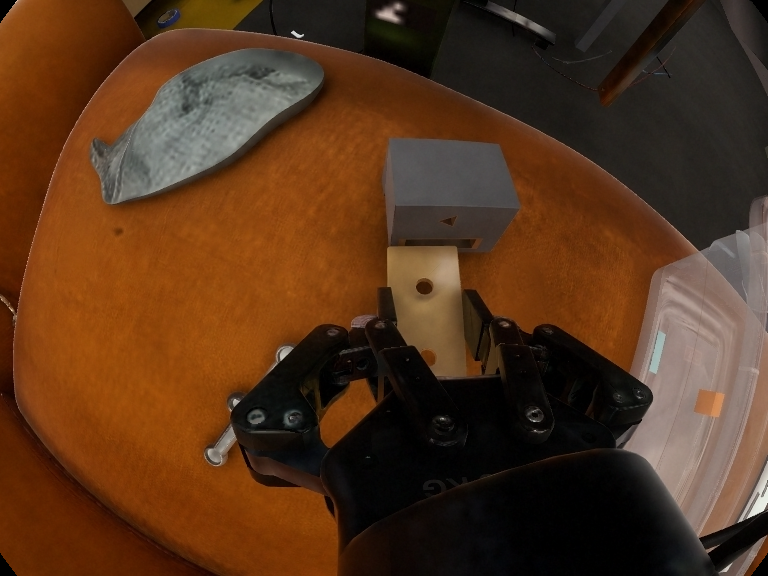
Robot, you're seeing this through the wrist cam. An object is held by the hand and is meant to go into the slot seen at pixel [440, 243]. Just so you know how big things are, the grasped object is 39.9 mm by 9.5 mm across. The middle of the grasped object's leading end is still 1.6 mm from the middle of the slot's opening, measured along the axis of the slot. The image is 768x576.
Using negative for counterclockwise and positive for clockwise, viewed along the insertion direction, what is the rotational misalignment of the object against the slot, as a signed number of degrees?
-5.1°
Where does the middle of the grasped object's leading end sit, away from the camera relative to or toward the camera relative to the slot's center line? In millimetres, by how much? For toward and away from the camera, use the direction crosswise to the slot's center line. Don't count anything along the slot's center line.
away, 0.9 mm
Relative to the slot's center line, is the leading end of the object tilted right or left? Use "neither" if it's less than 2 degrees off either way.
right
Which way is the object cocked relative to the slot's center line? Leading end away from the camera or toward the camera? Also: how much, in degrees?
toward, 0.6 degrees
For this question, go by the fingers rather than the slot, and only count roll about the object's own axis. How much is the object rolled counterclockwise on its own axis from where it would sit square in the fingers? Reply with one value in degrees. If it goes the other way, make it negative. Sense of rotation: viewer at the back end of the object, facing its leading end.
+5.6
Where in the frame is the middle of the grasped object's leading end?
(421, 249)
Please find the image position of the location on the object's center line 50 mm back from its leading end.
(425, 334)
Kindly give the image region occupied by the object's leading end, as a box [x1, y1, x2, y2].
[387, 245, 457, 253]
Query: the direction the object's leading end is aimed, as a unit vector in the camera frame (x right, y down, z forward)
[0.00, -0.94, 0.35]
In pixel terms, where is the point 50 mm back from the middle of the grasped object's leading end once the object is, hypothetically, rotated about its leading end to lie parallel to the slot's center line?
(430, 334)
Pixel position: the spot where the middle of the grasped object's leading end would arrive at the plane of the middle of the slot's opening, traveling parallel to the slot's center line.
(421, 247)
